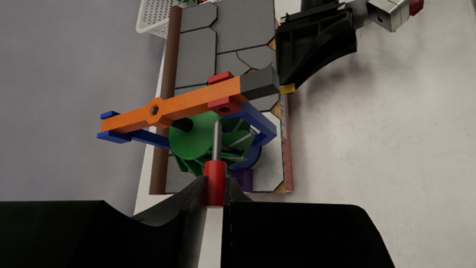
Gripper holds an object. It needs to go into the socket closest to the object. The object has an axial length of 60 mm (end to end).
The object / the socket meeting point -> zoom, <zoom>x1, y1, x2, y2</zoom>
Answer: <zoom>160, 90, 260, 190</zoom>
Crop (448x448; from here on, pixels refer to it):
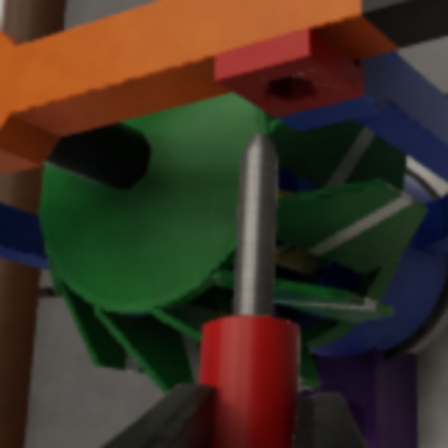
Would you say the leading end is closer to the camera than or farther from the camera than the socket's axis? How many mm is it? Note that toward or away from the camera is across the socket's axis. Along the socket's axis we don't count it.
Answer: Closer, 1 mm
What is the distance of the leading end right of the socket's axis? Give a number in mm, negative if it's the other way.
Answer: -5
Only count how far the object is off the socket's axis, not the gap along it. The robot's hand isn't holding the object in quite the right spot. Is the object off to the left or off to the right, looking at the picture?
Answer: It's off to the left.
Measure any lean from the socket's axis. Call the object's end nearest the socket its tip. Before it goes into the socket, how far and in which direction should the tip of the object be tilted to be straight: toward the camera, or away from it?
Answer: 6° toward the camera
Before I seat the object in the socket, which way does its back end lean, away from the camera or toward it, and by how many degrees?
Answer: Toward the camera, by 6 degrees.
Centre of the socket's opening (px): (290, 89)
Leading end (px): (260, 137)
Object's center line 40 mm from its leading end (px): (250, 382)
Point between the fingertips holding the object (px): (248, 382)
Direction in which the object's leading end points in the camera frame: [0.00, -0.91, 0.41]
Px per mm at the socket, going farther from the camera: 2.5
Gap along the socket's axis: 9 mm
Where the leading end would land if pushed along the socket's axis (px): (260, 86)
